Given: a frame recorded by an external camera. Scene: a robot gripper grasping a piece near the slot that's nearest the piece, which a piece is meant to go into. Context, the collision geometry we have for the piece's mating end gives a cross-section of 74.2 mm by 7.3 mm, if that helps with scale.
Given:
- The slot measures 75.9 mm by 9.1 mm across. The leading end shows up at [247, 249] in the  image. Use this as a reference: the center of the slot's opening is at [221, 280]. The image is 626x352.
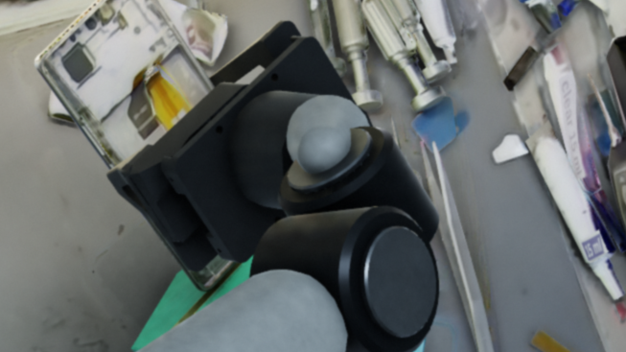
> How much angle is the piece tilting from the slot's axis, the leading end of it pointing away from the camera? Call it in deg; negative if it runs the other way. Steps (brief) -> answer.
Leading end at [247, 249]
50 mm back along its center line: [199, 180]
If it were straight, that would be at [189, 182]
The difference has a component of 3.7 px closer to the camera
At about 0.54 px/mm, that's 3.7 / 0.54 = 6.9 mm
Its tail end leans asin(6.9 / 50) = 8° that way, so its leading end points farther from the camera
Answer: 8
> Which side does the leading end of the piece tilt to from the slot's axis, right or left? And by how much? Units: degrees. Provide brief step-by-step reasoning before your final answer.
Leading end at [247, 249]
50 mm back along its center line: [199, 180]
If it were straight, that would be at [189, 182]
The difference has a component of 8.8 px right
At about 1.89 px/mm, that's 8.8 / 1.89 = 4.7 mm
Its tail end leans asin(4.7 / 50) = 5° that way, so its leading end points left
Answer: 5° left
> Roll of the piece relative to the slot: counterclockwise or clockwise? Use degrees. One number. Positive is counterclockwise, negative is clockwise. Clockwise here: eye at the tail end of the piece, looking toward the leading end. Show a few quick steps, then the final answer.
Across its leading end, its midline runs from [204, 293] to [289, 206]
Matched to the slot, that would run from [201, 292] to [292, 206]
So it's rolled about 5° counterclockwise
Answer: 5
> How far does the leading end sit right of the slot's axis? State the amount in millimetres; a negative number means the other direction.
21.5
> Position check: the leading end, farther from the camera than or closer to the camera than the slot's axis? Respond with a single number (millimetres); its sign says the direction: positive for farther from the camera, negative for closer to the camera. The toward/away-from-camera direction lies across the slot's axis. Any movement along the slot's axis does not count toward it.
1.7
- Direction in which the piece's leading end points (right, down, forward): [0.49, 0.73, 0.47]
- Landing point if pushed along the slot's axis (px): [250, 253]
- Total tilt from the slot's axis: 10°
